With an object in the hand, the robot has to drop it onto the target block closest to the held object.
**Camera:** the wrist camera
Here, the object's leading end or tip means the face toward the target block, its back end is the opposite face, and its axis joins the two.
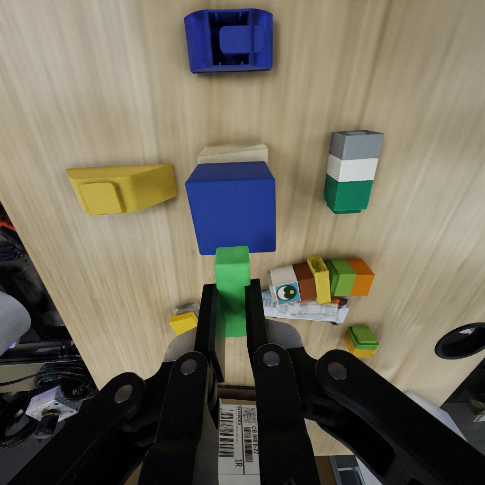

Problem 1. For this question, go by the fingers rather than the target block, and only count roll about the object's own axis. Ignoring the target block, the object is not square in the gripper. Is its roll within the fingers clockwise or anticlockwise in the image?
Clockwise

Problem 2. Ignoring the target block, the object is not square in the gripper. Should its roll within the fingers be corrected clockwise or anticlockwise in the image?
Anticlockwise

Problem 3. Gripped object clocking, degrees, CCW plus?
-5°

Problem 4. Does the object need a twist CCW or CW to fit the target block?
It needs a 3° twist CCW.

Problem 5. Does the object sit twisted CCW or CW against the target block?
It sits twisted 3° CW.

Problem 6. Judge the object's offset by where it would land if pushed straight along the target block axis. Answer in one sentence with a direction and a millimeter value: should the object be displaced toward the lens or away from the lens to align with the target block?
It should be displaced 22 mm toward the lens.

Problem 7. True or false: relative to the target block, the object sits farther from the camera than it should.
True
